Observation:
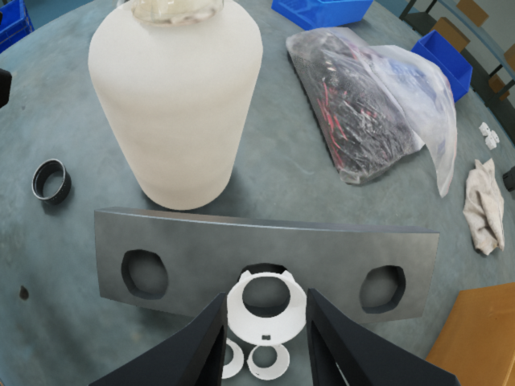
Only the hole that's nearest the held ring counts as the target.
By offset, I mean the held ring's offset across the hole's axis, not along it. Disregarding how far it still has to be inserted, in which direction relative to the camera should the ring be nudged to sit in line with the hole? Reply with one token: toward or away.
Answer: away
